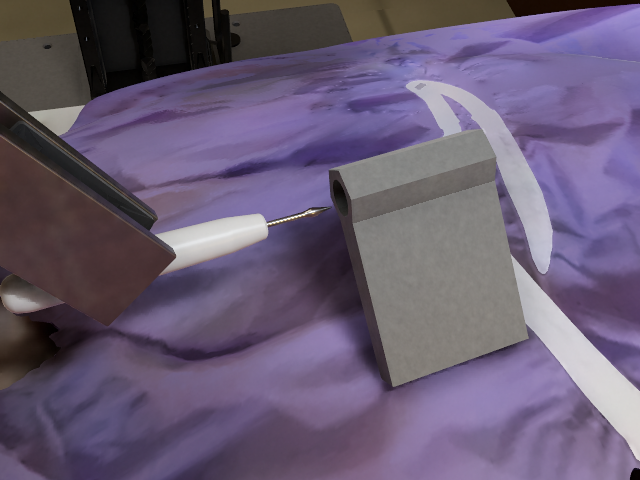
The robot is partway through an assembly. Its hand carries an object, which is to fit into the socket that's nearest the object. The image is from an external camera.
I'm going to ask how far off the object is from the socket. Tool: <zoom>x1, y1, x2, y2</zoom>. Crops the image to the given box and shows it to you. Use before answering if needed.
<zoom>200, 120, 380, 300</zoom>
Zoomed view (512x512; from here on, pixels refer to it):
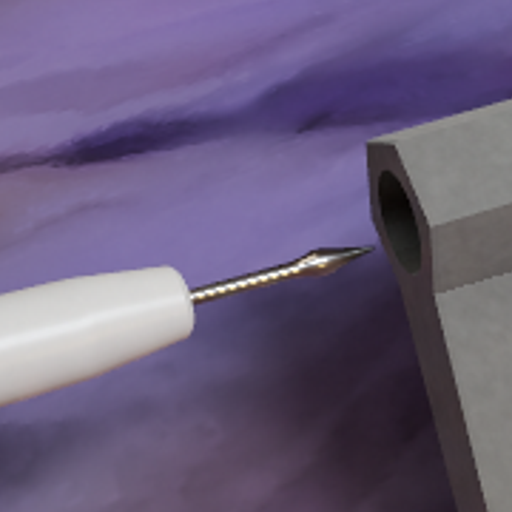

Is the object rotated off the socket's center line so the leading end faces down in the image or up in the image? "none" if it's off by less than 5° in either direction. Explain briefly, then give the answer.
Leading end at (374, 247)
30 mm back along its center line: (77, 329)
If it were straight, that would be at (77, 335)
The difference has a component of 6.0 px up in the image
At about 10.75 px/mm, that's 6.0 / 10.75 = 0.6 mm
Its rear end leans asin(0.6 / 30) = 1° that way, so its leading end points down in the image
=> none

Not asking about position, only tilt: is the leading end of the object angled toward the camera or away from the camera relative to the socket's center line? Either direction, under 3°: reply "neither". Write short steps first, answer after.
Leading end at (374, 247)
30 mm back along its center line: (77, 329)
If it were straight, that would be at (77, 335)
The difference has a component of 1.2 px toward the camera
At about 1.71 px/mm, that's 1.2 / 1.71 = 0.7 mm
Its rear end leans asin(0.7 / 30) = 1° that way, so its leading end points away from the camera
=> neither

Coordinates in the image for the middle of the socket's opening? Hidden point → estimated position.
(399, 222)

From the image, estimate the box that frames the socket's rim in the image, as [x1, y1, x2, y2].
[378, 169, 421, 275]

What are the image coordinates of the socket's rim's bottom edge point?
(415, 275)

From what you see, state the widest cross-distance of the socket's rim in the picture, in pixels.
110 px

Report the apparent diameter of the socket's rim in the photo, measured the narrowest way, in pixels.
32 px

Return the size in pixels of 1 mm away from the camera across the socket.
3.0

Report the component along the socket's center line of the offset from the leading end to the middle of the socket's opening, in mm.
3.0 mm

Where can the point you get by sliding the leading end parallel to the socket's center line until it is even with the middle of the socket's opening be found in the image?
(402, 239)
